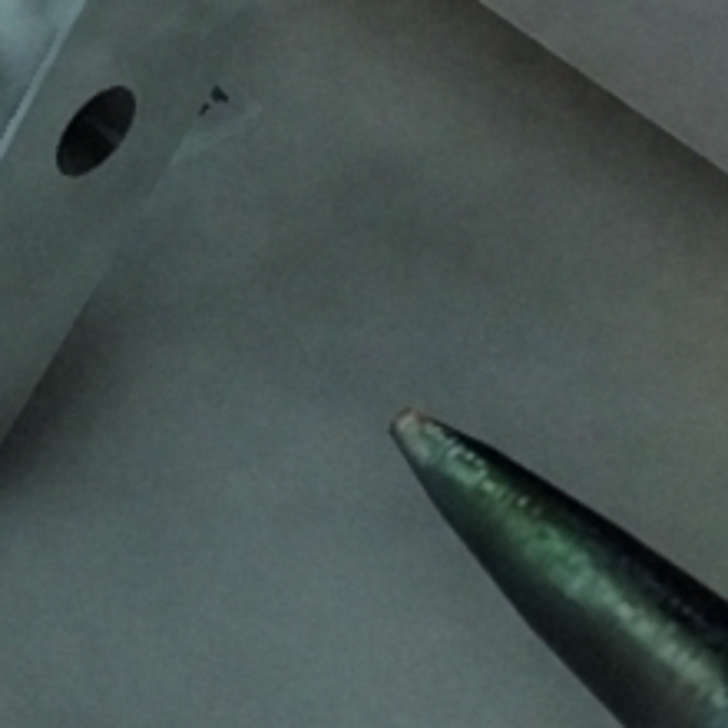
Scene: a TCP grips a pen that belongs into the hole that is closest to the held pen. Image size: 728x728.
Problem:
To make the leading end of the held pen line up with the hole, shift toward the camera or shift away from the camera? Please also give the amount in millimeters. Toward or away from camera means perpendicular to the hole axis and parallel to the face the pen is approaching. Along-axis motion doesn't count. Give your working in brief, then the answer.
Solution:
Leading end at (400,421), hole at (96,132)
Gap along the axis ≈ 32.5 mm
Pushed straight in, it lands at (93,150)
Its miss has a component of 10.1 px away from the camera
Scale that way ≈ 6.55 px/mm
Offset = 10.1 / 6.55 = 1.5 mm
So: 1.5 mm toward

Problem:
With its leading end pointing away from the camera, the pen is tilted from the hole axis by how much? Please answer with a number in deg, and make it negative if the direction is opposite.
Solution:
13
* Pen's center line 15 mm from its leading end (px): (566,563)
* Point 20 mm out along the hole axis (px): (279,292)
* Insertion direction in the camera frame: [-0.71, -0.63, 0.33]
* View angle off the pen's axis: 66°
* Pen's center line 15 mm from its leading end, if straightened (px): (569,571)
